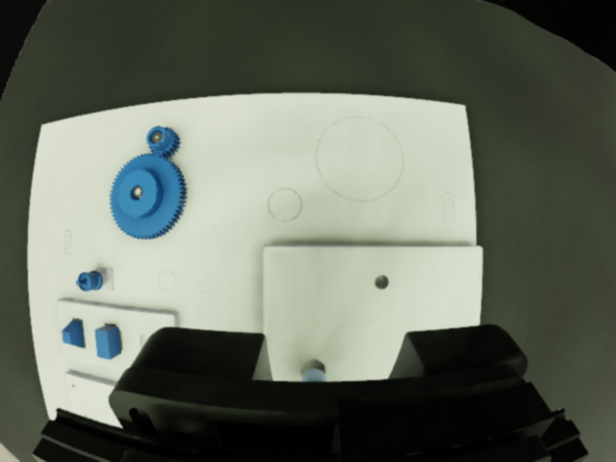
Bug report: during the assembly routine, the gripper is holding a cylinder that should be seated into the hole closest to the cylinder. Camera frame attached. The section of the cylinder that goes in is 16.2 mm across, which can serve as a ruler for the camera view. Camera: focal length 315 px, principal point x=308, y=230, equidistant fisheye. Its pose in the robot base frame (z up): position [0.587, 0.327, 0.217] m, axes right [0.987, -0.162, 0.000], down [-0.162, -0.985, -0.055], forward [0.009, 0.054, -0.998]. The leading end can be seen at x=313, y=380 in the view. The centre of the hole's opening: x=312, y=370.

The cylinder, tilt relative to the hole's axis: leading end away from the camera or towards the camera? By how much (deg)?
8 degrees away
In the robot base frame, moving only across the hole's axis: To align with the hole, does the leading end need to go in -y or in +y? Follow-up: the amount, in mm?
0 mm
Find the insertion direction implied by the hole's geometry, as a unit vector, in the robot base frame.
[0.00, 0.00, -1.00]
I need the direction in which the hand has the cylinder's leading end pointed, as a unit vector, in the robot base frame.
[-0.03, -0.13, -0.99]
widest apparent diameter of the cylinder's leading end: 27 px
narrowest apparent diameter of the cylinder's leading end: 24 px
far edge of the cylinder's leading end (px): x=314, y=392
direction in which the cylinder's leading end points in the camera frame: [0.00, 0.19, 0.98]
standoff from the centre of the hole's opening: 17 mm
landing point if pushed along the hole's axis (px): x=313, y=370
